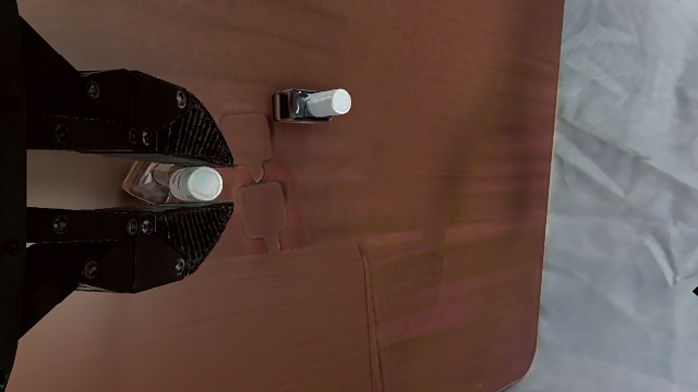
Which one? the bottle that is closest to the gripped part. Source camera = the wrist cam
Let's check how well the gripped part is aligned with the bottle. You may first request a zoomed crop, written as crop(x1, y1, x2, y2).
crop(120, 130, 230, 240)
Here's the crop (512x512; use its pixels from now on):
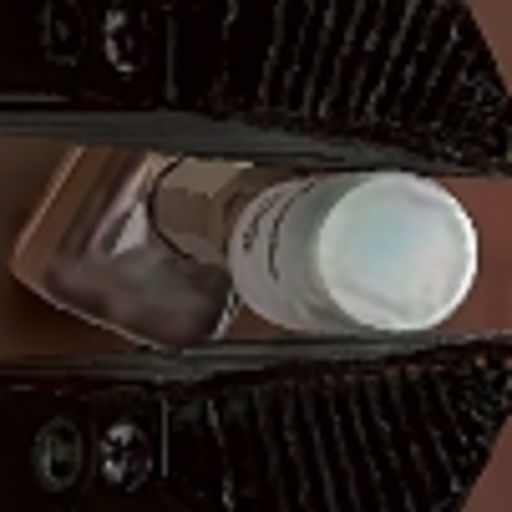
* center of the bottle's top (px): (266, 220)
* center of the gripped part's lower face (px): (309, 255)
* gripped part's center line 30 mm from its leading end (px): (397, 254)
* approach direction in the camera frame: [-0.61, -0.10, 0.79]
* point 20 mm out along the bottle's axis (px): (320, 232)
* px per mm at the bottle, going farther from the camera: 9.7
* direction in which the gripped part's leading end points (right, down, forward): [-0.60, -0.02, 0.80]
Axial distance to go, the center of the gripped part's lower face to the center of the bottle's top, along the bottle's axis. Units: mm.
Unclear from nearly end-on: probably 1 to 24 mm. A look from the side would settle it.
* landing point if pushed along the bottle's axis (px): (294, 251)
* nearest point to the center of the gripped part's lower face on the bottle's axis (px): (281, 223)
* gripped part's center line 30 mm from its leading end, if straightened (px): (400, 280)
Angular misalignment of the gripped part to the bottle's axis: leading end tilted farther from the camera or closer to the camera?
farther
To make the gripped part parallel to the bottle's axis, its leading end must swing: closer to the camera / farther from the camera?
closer
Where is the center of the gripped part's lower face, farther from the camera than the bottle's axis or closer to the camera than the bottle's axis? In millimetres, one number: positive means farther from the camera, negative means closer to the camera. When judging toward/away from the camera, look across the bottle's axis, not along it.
+3.7
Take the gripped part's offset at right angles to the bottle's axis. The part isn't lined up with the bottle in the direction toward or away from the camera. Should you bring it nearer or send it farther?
Nearer
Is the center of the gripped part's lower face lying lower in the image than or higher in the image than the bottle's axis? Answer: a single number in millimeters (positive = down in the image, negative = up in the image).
+2.6
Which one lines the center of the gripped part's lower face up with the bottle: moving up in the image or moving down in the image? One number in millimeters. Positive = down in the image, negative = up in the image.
-2.6
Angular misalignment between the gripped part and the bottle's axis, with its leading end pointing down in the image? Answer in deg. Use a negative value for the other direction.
+5
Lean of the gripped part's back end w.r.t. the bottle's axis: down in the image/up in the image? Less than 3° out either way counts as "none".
up
